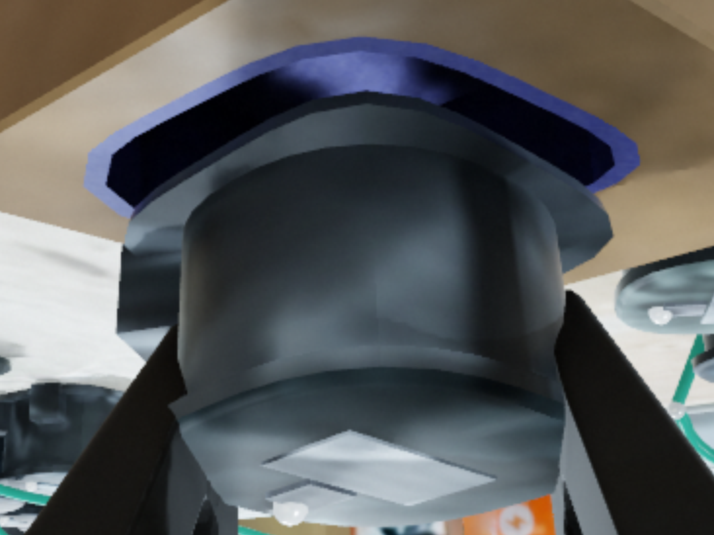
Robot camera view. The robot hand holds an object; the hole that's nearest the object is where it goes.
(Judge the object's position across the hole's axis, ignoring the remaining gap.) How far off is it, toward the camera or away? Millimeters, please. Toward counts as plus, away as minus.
-4 mm
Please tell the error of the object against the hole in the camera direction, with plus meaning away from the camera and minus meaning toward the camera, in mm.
+4 mm
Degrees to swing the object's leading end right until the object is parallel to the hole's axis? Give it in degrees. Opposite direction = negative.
0
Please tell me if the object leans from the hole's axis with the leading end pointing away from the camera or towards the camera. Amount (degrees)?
9° away
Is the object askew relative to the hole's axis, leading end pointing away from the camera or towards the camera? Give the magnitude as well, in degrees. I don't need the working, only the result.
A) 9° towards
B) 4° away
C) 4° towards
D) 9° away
D
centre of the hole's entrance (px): (346, 175)
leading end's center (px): (353, 232)
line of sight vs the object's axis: 62°
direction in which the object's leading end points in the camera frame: [-0.01, -0.84, 0.55]
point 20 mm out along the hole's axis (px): (355, 410)
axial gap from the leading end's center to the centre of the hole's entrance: 4 mm
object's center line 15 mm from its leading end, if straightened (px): (360, 405)
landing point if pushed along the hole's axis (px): (352, 190)
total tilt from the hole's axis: 9°
